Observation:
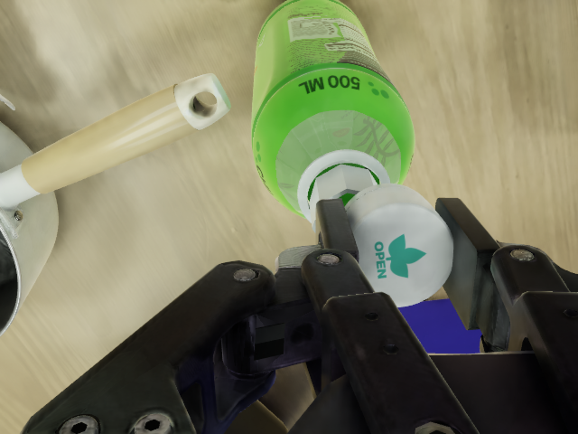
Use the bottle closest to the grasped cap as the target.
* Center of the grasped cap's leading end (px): (386, 231)
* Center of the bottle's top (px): (350, 222)
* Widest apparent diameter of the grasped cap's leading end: 101 px
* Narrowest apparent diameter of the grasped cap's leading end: 94 px
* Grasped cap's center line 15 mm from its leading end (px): (395, 249)
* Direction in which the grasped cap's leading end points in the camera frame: [-0.01, -0.30, 0.96]
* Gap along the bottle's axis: 11 mm
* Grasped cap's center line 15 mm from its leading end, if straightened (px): (395, 261)
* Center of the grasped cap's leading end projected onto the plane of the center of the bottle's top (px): (380, 213)

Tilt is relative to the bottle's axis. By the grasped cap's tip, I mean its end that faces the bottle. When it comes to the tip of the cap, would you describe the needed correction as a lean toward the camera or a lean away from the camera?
Toward

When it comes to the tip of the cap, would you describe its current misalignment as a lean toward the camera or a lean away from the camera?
Away
